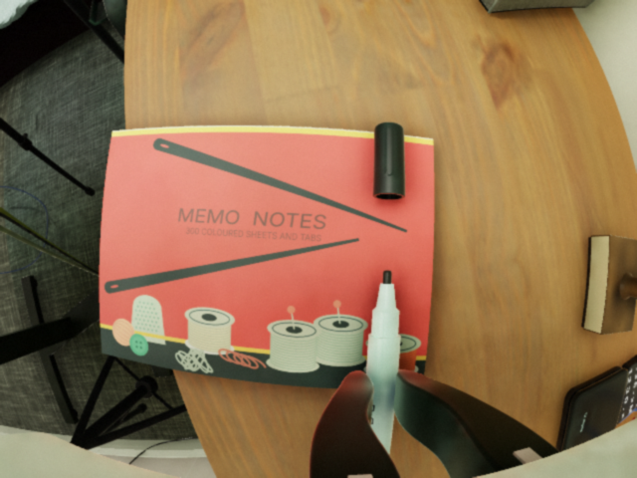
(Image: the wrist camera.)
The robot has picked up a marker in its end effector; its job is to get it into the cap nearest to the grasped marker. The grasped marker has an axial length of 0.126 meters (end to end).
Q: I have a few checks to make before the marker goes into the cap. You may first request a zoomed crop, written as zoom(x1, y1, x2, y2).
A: zoom(290, 120, 510, 340)
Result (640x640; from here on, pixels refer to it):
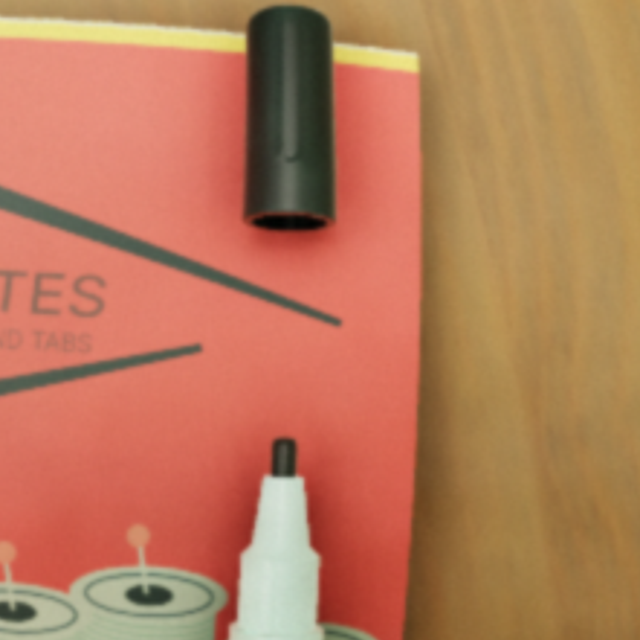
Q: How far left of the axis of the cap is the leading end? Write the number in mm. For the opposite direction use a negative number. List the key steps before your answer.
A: Leading end at [284, 437], cap at [289, 222]
Gap along the axis ≈ 33.4 mm
Pushed straight in, it lands at [291, 219]
Its miss has a component of 2.6 px right
Scale that way ≈ 6.36 px/mm
Offset = 2.6 / 6.36 = 0.4 mm
Answer: -0.4
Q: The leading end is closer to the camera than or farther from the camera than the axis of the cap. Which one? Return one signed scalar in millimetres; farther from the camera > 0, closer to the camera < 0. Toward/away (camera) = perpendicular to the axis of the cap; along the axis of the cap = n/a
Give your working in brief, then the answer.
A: Leading end at [284, 437], cap at [289, 222]
Gap along the axis ≈ 33.4 mm
Pushed straight in, it lands at [291, 219]
Its miss has a component of 3.1 px closer to the camera
Scale that way ≈ 1.36 px/mm
Offset = 3.1 / 1.36 = 2.3 mm
Answer: -2.3
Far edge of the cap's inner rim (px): [289, 230]
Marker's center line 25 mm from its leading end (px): [277, 600]
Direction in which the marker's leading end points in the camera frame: [0.04, -1.00, 0.08]
